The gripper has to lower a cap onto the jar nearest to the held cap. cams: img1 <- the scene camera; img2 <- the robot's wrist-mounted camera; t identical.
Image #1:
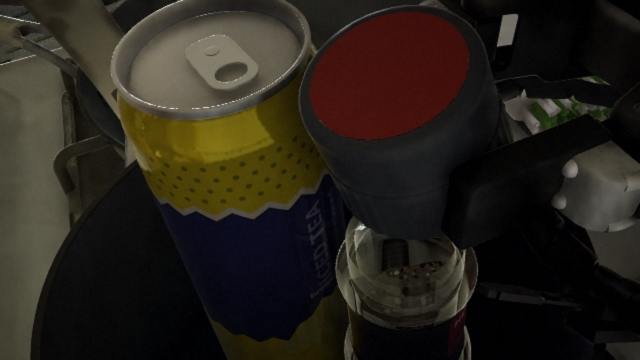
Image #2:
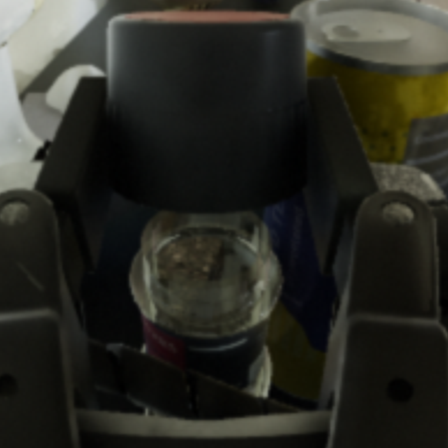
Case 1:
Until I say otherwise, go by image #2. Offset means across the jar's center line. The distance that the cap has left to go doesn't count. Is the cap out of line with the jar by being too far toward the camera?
Yes
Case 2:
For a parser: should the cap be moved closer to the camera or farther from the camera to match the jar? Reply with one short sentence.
It should be moved farther from the camera.
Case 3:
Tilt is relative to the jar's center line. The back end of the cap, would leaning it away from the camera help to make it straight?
No
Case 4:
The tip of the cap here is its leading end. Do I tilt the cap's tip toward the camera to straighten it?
No.
